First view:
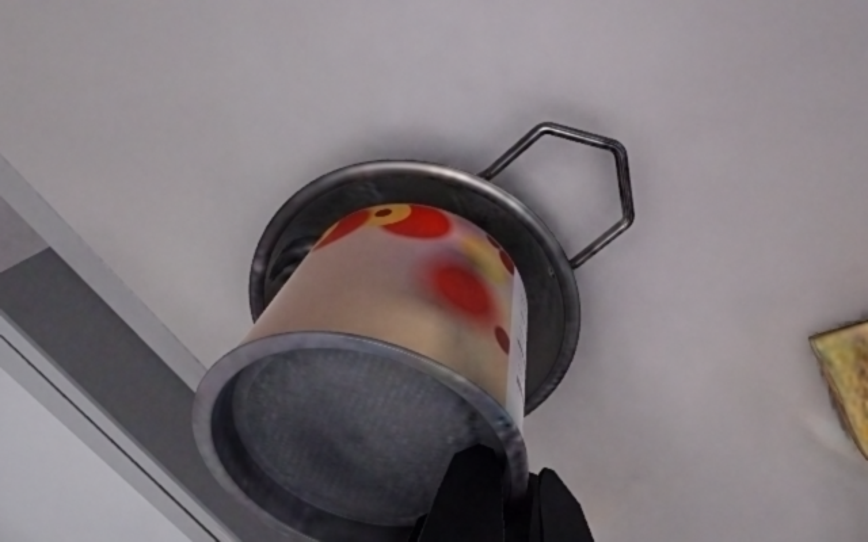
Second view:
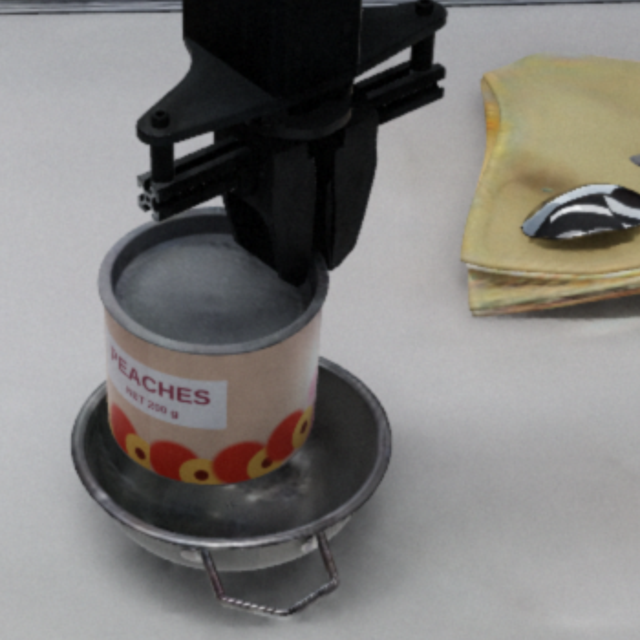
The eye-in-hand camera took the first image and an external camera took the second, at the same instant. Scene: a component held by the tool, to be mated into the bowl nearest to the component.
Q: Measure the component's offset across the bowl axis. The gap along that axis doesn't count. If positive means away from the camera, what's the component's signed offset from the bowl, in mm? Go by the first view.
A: -9 mm

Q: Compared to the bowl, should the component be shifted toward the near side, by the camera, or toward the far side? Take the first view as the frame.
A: Toward the far side, 9 mm.

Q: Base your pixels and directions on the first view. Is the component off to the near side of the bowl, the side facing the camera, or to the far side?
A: near

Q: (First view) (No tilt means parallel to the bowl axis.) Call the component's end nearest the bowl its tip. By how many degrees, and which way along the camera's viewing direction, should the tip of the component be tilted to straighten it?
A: 4° away from the camera
